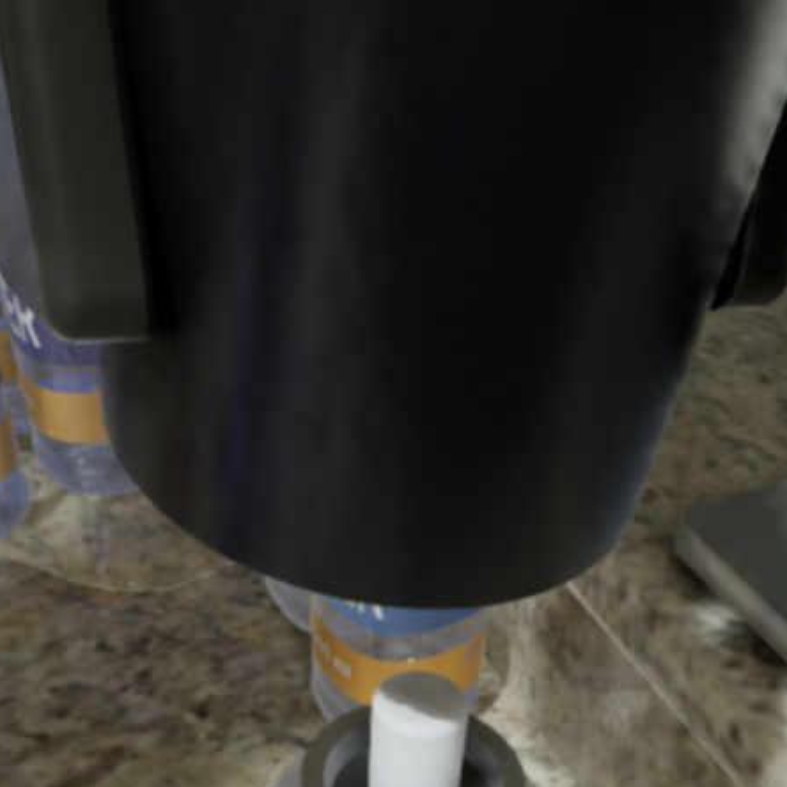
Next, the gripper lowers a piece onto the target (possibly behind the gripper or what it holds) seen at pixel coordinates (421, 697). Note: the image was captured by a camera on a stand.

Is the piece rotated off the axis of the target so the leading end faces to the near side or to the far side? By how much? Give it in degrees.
Far side, 4°

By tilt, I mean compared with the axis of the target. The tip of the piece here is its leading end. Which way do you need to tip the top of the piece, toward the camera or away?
away

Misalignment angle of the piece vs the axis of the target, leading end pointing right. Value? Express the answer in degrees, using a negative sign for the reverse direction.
-6

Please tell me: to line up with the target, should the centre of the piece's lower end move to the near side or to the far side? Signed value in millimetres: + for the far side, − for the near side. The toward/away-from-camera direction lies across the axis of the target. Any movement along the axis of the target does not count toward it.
3

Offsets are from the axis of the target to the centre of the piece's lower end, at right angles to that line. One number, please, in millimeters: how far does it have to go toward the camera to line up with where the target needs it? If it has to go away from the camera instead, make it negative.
-3 mm
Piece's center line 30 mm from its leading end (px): [435, 67]
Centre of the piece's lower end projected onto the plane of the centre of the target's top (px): [371, 710]
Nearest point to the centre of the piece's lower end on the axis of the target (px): [445, 415]
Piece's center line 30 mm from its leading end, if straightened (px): [397, 50]
